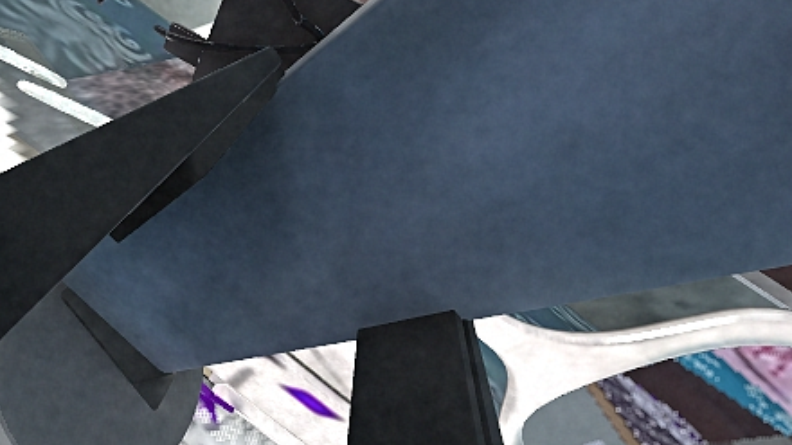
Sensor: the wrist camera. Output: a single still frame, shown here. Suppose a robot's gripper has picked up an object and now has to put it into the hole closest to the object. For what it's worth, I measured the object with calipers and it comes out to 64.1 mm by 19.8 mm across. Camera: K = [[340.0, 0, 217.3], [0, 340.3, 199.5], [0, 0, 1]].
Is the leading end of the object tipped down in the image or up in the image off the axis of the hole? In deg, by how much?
1 degree up
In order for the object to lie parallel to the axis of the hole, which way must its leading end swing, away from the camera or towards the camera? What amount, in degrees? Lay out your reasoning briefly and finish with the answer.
If it were straight, the object would be seen about 39° from end-on
It's seen about 29° from end-on
Its tail end leans 39 - 29 = 10° towards the camera, so its leading end points away from the camera
Final answer: 10 degrees towards
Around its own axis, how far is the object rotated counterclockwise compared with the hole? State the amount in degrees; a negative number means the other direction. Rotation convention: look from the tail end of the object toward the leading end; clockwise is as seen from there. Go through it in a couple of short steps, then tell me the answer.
Across its leading end, its midline runs from (72, 259) to (171, 353)
Matched to the hole, that would run from (78, 254) to (167, 360)
So it's rolled about 7° counterclockwise
Final answer: 7
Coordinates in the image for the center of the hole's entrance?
(122, 337)
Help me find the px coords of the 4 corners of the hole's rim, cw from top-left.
(58, 294), (92, 266), (177, 372), (155, 413)
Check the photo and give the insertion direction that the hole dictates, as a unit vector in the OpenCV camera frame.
[-0.74, 0.45, 0.50]
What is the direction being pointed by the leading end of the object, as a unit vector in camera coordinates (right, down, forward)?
[-0.65, 0.42, 0.64]
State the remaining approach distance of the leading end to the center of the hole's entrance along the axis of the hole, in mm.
7.5 mm
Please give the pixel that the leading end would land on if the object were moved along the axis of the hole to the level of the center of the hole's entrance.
(113, 313)
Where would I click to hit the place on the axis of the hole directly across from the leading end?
(133, 333)
